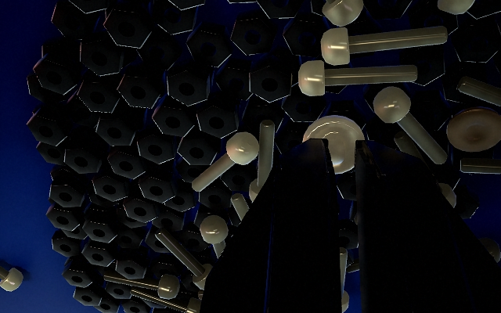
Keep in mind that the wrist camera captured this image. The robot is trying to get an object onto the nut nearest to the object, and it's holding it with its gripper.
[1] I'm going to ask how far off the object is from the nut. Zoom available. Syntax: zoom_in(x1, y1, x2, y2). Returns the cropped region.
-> zoom_in(270, 80, 390, 200)
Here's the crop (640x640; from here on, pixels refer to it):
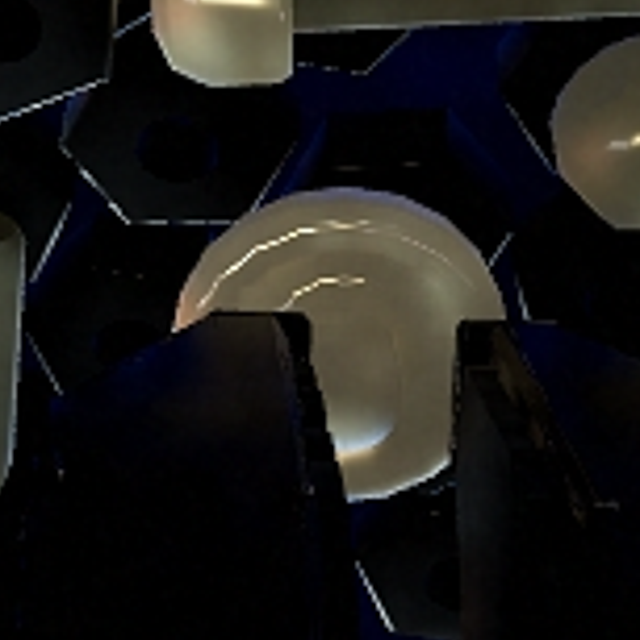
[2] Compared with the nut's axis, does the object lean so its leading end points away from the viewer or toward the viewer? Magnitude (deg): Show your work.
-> Leading end at [338, 337]
10 mm back along its center line: [356, 472]
If it were straight, that would be at [325, 532]
The difference has a component of 54.9 px toward the viewer
At about 22.23 px/mm, that's 54.9 / 22.23 = 2.5 mm
Its rear end leans asin(2.5 / 10) = 14° that way, so its leading end points away from the viewer
Answer: 14° away
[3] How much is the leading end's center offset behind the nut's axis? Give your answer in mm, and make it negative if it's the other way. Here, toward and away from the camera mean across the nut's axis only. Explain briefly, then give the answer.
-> Leading end at [338, 337], nut at [394, 243]
Gap along the axis ≈ 4.5 mm
Pushed straight on, it lands at [342, 257]
Its miss has a component of 15.7 px away from the viewer
Scale that way ≈ 21.54 px/mm
Offset = 15.7 / 21.54 = 0.7 mm
Answer: 0.7
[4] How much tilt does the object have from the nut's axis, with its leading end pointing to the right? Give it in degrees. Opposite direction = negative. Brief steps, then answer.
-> Leading end at [338, 337]
10 mm back along its center line: [356, 472]
If it were straight, that would be at [325, 532]
The difference has a component of 27.8 px to the right
At about 31.02 px/mm, that's 27.8 / 31.02 = 0.9 mm
Its rear end leans asin(0.9 / 10) = 5° that way, so its leading end points to the left
Answer: -5
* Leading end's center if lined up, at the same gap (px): [391, 324]
